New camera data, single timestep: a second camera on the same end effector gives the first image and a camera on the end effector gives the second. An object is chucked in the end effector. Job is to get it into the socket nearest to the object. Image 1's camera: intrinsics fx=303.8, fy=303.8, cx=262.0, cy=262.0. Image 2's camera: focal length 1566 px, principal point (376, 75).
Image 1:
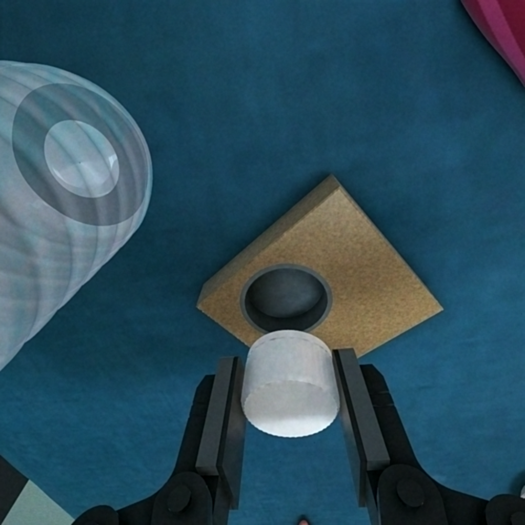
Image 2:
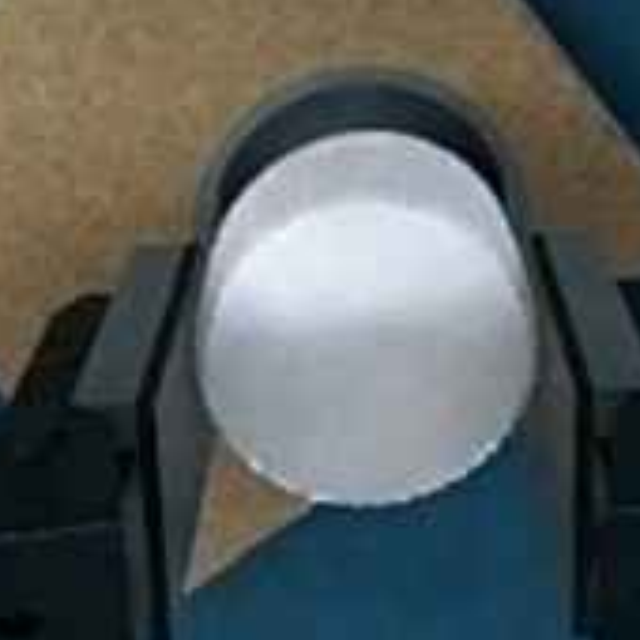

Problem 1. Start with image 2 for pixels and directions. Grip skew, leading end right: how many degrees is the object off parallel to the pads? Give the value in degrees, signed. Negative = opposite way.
-1

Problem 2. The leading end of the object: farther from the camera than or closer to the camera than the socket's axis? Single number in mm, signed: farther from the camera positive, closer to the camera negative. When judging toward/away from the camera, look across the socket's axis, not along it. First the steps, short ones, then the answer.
Image 2: leading end at (363, 276), socket at (361, 228)
Image 1: leading end at (288, 361), socket at (285, 303)
Let g be the gap along the axis, d the offset away from image 2's camera, and s the offset to the right in image 2
s ≈ 0.3 mm
In image 2 it looks 5.0 mm out along the axis: 0.34 g + 0.94 d = 5.0
In image 1 it looks 21.7 mm out along the axis: 0.62 g - 0.79 d + 0.01 s = 21.7
Solving: g = 28.6 mm, d = -5.0 mm
Answer: -5.0

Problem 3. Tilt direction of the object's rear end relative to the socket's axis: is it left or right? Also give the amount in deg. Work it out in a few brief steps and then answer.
Leading end at (363, 276)
20 mm back along its center line: (365, 355)
If it were straight, that would be at (362, 356)
The difference has a component of 2.9 px right
At about 10.79 px/mm, that's 2.9 / 10.79 = 0.3 mm
Its rear end leans asin(0.3 / 20) = 1° that way, so its leading end points left
Answer: Right, 1°
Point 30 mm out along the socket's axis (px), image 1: (288, 354)
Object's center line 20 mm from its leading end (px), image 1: (290, 410)
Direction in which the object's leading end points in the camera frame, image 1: [0.04, -0.51, 0.86]
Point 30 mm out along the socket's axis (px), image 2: (360, 326)
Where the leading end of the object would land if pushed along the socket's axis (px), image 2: (363, 189)
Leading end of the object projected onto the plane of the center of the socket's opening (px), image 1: (285, 312)
